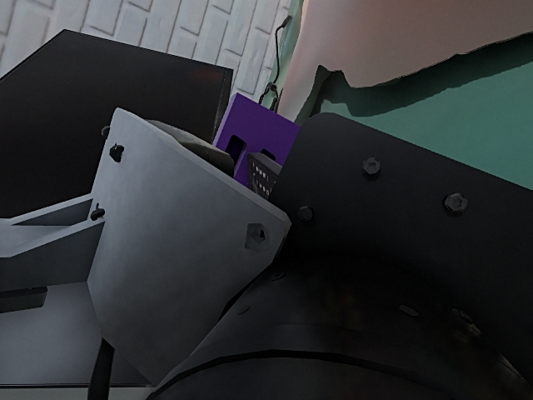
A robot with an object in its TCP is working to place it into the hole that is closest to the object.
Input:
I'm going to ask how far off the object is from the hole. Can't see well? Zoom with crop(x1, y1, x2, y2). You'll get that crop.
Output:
crop(210, 130, 310, 230)
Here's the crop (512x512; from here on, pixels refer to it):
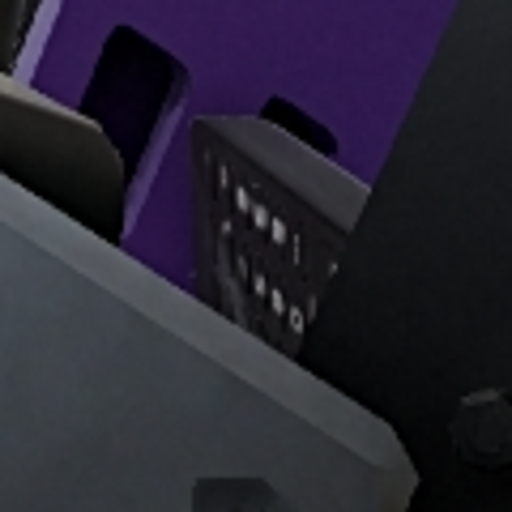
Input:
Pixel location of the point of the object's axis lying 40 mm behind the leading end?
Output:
[302, 273]
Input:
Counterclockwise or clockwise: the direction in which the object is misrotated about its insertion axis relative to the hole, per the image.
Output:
counterclockwise
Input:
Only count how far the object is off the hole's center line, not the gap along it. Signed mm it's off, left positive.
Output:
10.4 mm
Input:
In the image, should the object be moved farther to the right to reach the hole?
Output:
Yes
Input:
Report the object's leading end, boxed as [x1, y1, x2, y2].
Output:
[186, 118, 266, 296]
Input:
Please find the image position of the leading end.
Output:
[228, 207]
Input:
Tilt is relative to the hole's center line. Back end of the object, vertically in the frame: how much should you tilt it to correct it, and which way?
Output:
8°, up
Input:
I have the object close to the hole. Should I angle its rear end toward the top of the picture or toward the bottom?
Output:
Top
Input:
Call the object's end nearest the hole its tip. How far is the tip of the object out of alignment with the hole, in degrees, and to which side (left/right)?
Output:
8 degrees, left
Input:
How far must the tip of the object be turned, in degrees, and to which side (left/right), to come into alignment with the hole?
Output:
8 degrees, right
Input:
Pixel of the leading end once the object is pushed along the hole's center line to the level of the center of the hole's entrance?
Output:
[222, 202]
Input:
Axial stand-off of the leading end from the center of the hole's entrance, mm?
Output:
Hard to tell at this size: probably 0 to 22 mm. A closer look would help.
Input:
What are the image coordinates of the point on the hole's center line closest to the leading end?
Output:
[274, 211]
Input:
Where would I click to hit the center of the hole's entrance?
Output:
[267, 206]
